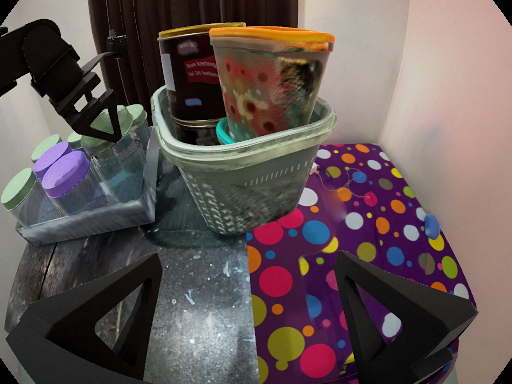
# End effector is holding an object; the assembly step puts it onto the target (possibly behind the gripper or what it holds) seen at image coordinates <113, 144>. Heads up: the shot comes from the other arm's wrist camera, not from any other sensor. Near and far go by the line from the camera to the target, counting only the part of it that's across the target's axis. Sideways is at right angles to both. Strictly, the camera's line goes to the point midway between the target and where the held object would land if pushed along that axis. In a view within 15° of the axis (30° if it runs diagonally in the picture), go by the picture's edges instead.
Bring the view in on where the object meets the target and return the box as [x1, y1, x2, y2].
[60, 90, 160, 190]
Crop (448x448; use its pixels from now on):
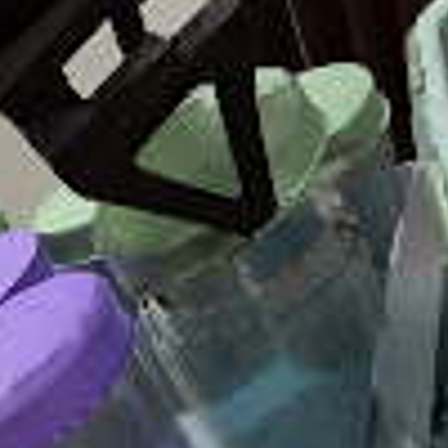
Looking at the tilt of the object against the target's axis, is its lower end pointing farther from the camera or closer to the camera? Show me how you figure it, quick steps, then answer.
If it were straight, the object would be seen about 69° from end-on
It's seen about 63° from end-on
Its upper end leans 69 - 63 = 6° closer to the camera, so its lower end points farther from the camera
Final answer: farther
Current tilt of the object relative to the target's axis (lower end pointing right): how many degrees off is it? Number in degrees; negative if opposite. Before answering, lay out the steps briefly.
Lower end at (216, 191)
10 mm back along its center line: (202, 171)
If it were straight, that would be at (207, 167)
The difference has a component of 5.8 px left
At about 2.72 px/mm, that's 5.8 / 2.72 = 2.1 mm
Its upper end leans asin(2.1 / 10) = 12° that way, so its lower end points right
Final answer: 12
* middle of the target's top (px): (237, 242)
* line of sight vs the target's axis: 66°
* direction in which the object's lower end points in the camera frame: [0.07, 0.51, 0.86]
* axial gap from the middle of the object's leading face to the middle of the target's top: 22.2 mm
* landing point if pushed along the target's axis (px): (236, 241)
